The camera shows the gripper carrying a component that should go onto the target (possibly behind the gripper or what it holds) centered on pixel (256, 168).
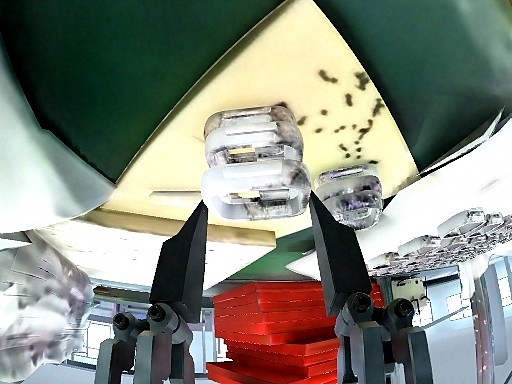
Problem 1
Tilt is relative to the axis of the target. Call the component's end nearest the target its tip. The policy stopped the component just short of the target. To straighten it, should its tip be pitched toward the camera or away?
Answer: Its tip should be pitched away from the camera.
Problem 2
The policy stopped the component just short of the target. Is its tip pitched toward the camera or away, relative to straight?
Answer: Its tip is pitched toward the camera.
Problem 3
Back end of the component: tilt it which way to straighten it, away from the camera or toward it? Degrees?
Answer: Toward the camera, 4°
